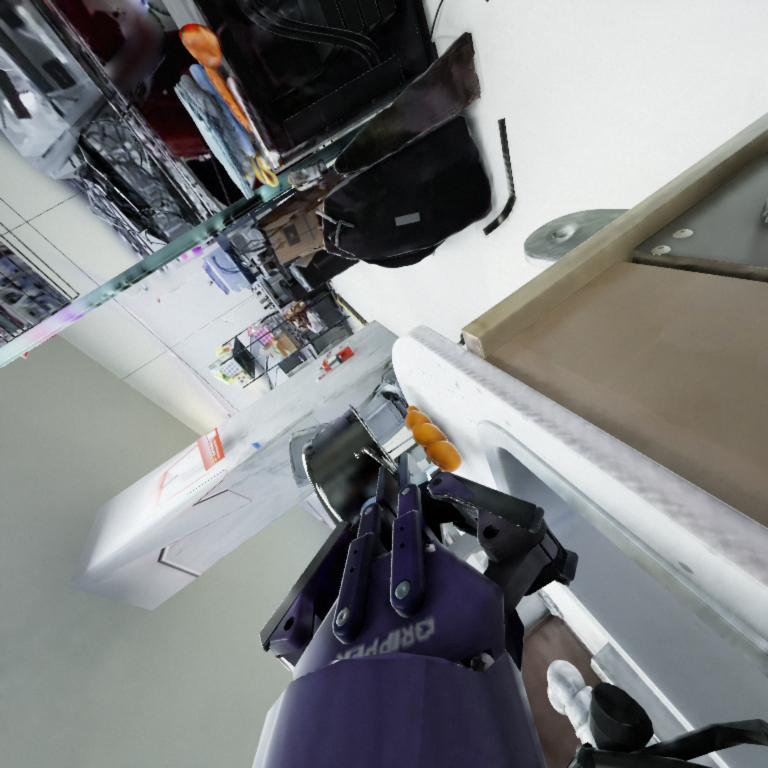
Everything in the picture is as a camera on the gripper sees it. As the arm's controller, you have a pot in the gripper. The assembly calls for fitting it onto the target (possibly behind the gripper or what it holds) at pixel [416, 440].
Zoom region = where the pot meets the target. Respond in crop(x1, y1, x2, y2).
crop(300, 370, 480, 550)
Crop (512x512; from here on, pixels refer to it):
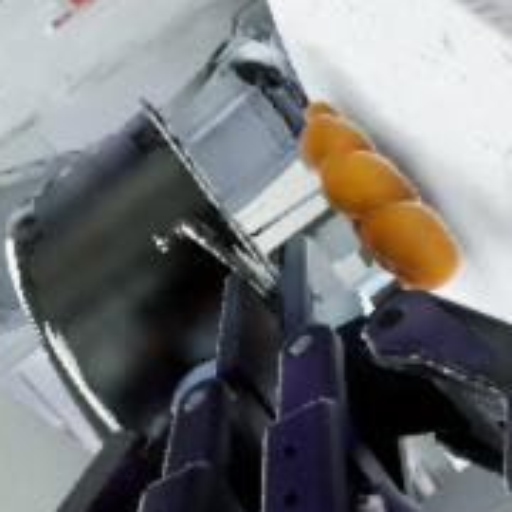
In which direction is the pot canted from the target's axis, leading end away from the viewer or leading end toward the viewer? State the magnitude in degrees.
3 deg away
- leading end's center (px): (260, 259)
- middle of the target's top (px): (331, 200)
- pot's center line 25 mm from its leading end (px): (197, 307)
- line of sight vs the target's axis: 86 deg
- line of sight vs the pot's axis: 89 deg
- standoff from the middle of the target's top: 29.8 mm
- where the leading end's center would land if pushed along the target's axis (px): (334, 204)
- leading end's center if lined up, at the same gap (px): (257, 255)
